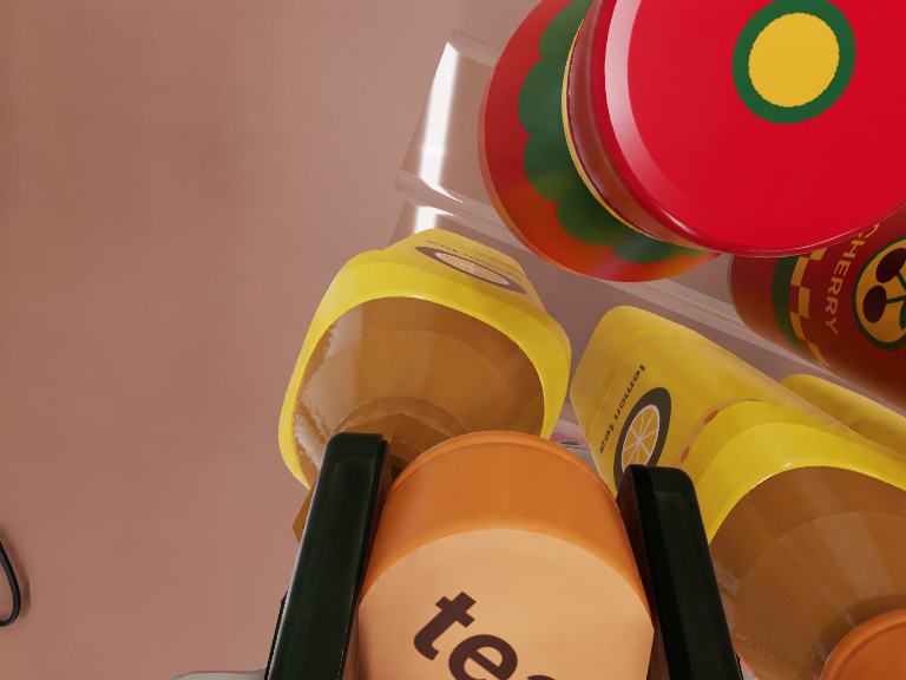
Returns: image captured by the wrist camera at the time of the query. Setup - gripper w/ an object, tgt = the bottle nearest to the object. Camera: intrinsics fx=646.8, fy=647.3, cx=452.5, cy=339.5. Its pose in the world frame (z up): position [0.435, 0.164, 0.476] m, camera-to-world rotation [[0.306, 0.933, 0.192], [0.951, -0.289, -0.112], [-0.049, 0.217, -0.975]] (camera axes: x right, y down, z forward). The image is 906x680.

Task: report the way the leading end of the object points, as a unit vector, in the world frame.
[-0.08, 0.03, -1.00]
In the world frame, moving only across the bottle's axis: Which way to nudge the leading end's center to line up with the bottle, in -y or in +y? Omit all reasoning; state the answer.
-y
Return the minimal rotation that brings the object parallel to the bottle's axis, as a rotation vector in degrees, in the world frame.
[-2, -4, 0]
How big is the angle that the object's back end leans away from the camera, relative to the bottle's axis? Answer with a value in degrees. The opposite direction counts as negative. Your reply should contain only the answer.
5
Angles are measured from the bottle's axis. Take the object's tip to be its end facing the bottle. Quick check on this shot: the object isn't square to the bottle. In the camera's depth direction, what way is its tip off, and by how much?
Toward the camera, 5°
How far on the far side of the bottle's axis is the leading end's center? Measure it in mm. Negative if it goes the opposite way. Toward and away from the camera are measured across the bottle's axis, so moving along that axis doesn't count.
-7
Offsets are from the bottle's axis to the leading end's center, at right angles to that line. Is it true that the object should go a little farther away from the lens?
Yes
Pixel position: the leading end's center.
(498, 537)
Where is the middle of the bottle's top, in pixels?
(380, 535)
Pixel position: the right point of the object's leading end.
(619, 555)
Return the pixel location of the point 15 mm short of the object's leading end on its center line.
(500, 620)
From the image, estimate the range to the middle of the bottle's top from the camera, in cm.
9.8 cm
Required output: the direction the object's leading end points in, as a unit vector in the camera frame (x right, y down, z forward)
[0.06, -0.30, 0.95]
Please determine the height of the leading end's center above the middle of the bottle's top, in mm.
9
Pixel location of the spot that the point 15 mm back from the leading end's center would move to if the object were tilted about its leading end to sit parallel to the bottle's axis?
(501, 610)
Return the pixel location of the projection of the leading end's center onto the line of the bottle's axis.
(370, 568)
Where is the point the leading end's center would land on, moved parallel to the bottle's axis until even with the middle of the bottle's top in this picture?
(497, 506)
